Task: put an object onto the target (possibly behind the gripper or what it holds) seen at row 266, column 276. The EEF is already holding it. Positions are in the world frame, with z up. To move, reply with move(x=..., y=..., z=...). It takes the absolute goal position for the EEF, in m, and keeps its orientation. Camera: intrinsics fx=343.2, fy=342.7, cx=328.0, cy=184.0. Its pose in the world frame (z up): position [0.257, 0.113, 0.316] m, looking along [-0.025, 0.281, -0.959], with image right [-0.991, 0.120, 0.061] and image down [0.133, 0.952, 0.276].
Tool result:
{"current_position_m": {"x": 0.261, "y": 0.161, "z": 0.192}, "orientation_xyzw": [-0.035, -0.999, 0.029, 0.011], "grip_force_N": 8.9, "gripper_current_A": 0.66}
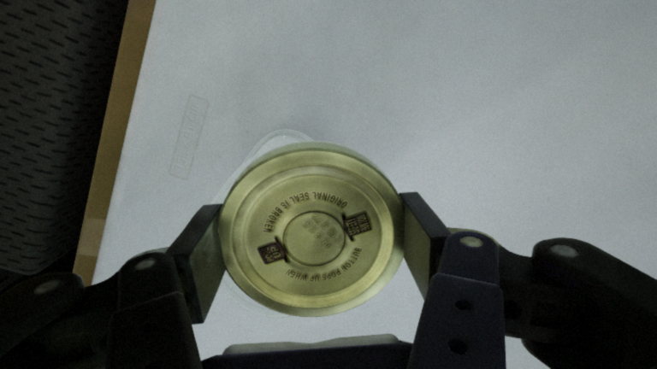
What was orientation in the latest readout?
[-0.035, -0.999, 0.029, 0.011]
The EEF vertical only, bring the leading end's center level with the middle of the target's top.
move(x=0.261, y=0.161, z=0.166)
